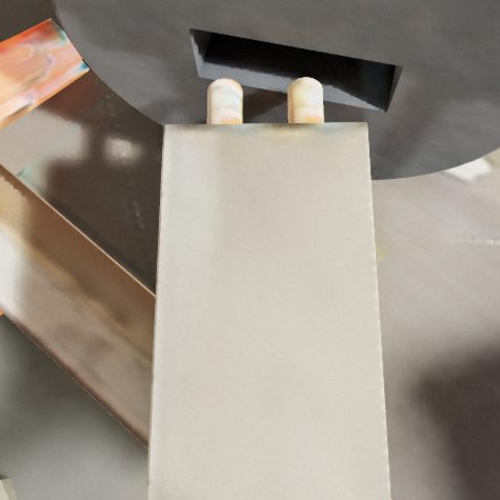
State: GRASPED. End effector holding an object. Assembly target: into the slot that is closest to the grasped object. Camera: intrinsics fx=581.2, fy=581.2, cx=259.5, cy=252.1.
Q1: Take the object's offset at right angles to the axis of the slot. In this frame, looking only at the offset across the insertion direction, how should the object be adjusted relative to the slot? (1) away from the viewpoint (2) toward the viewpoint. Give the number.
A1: 2
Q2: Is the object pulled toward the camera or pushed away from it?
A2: pushed
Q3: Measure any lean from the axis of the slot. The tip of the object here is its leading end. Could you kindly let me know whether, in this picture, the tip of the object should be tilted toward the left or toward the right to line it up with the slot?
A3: The tip should be tilted toward the right.
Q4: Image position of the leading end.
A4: [265, 85]
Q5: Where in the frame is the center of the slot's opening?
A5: [293, 72]
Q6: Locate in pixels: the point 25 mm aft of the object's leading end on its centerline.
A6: [265, 180]
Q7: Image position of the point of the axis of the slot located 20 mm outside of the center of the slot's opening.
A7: [275, 144]
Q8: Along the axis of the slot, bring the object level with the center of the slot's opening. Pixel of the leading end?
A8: [269, 68]
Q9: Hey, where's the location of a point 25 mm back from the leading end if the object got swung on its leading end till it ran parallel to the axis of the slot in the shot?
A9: [241, 177]
